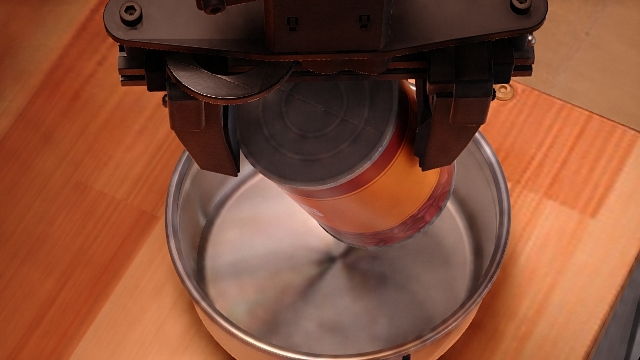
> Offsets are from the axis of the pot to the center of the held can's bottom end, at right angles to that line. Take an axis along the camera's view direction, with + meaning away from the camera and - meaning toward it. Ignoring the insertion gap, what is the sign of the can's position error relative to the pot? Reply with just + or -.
+
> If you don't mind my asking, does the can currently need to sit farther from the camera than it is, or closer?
closer
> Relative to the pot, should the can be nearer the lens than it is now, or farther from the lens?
Nearer
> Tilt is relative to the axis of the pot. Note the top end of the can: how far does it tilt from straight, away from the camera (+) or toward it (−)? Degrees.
-15°
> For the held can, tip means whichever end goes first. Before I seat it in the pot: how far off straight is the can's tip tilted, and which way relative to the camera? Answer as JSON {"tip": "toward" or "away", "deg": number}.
{"tip": "away", "deg": 15}
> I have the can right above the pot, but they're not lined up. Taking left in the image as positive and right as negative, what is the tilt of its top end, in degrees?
17°
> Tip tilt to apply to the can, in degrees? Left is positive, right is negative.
+17°
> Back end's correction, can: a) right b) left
a
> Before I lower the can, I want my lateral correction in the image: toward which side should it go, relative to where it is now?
The left.
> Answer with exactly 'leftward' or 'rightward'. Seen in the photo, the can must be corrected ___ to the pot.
leftward
